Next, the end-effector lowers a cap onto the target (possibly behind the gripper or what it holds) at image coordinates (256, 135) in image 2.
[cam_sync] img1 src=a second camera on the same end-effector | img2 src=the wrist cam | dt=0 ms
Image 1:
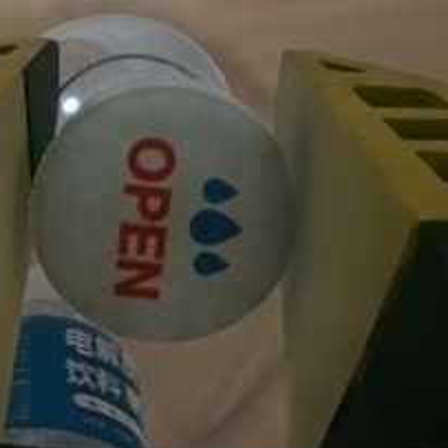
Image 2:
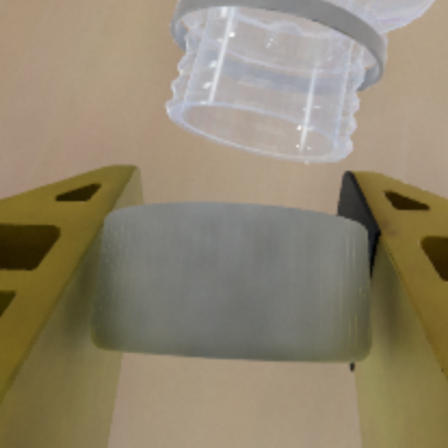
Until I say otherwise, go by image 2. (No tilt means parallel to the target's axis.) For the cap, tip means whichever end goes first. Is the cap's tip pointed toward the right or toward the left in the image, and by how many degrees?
Toward the left, 10°
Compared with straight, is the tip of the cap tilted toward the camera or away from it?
The tip is tilted 5° away from the camera.
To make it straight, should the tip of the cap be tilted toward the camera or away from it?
The tip should be tilted 5° toward the camera.
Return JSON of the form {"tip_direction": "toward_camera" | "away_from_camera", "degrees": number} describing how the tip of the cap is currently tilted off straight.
{"tip_direction": "away_from_camera", "degrees": 5}
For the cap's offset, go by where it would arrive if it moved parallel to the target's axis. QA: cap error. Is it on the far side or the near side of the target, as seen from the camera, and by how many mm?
Near side, 3.6 mm
